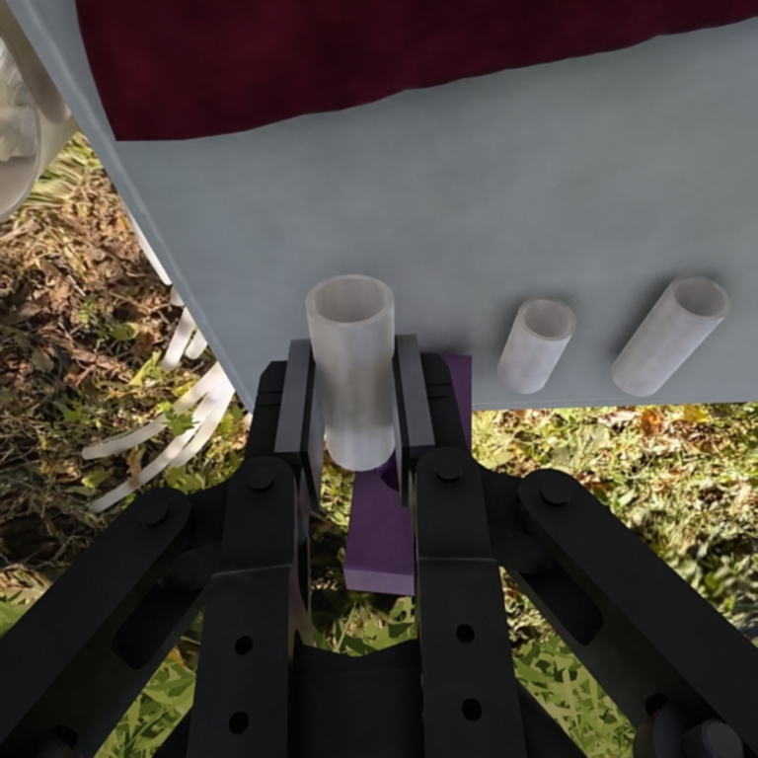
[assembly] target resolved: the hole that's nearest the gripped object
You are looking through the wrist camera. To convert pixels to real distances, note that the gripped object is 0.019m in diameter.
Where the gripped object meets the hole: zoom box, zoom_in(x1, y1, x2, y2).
zoom_in(160, 220, 550, 610)
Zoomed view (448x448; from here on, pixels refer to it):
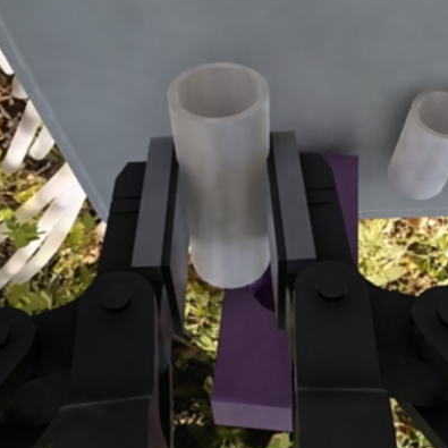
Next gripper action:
Swing the gripped object's tail end 3.4° right and 13.3° closer to the camera, pivoting on its leading end. Move the gripped object 15.2 mm right and 7.2 mm farther from the camera. Then guide it straight in.
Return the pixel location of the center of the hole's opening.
x=286, y=277
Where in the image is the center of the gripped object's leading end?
x=231, y=256
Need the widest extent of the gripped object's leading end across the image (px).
78
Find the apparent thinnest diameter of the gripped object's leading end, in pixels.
61
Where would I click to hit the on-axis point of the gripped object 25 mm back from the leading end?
x=225, y=185
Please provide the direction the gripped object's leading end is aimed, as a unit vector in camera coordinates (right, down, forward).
[0.03, 0.71, 0.71]
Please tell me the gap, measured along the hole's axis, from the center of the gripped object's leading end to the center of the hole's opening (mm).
27.9
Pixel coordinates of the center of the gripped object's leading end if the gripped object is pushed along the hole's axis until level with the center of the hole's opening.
x=232, y=296
